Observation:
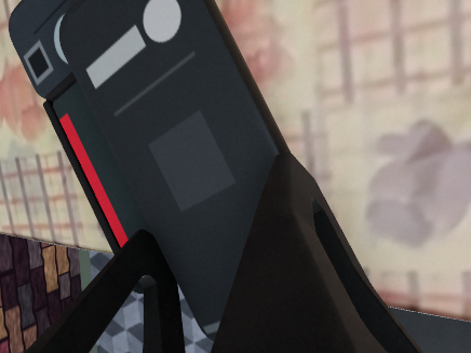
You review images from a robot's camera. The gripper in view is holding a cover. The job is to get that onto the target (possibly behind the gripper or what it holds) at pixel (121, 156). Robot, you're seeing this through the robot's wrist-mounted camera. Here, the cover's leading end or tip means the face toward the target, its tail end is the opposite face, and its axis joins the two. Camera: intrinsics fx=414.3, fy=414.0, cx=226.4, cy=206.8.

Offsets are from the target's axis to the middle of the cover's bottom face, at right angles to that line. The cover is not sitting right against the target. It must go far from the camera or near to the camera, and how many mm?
Far from the camera, by 32.7 mm.
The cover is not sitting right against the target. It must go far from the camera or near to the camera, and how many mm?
Far from the camera, by 32.7 mm.
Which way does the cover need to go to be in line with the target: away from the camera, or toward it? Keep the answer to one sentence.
It needs to go away from the camera.
